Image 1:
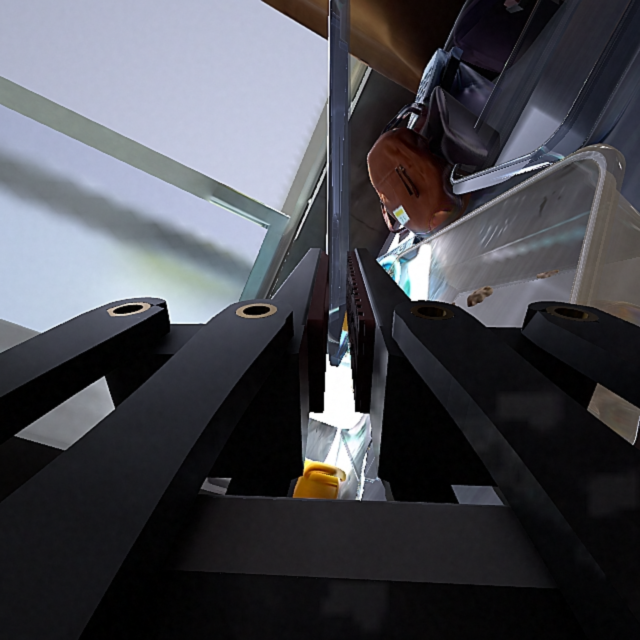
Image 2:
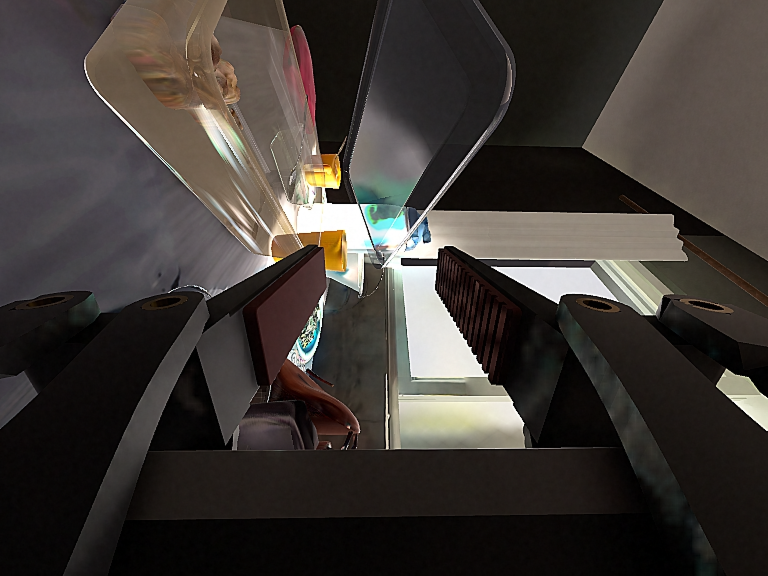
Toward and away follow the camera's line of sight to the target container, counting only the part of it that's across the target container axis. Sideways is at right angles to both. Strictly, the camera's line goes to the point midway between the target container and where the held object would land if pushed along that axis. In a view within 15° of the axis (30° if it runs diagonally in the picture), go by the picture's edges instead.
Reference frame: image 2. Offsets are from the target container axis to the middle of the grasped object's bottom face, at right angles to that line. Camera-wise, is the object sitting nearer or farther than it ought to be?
nearer
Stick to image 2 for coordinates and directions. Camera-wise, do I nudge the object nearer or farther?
farther
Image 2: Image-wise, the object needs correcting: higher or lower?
Lower
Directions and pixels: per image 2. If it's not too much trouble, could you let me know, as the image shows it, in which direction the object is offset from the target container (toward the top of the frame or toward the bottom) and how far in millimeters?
Toward the top of the frame, 3.3 mm
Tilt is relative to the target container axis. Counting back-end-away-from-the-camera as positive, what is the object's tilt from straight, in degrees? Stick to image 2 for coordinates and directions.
26 degrees
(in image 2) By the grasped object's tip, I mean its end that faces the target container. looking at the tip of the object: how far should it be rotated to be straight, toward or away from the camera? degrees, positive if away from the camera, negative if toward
+26°
